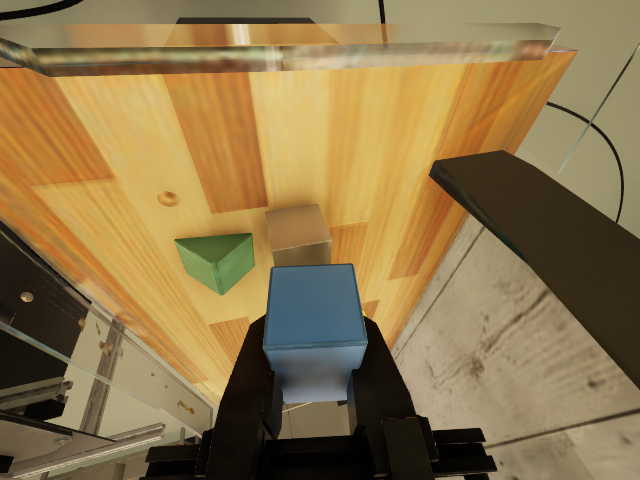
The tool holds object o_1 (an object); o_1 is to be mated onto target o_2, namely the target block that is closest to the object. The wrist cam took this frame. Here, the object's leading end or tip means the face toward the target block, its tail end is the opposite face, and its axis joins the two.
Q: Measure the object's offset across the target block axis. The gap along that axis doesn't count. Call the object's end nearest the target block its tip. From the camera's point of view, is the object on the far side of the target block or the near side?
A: The near side
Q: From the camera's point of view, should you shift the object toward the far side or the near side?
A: The far side
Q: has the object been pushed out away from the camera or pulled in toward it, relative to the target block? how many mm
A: pulled in toward the camera, 4 mm
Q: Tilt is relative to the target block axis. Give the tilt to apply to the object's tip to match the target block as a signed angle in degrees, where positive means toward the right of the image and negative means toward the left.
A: -11°
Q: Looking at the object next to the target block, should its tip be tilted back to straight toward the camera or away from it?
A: Its tip should be tilted back toward the camera.
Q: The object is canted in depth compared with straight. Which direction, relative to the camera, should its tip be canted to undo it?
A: Toward the camera
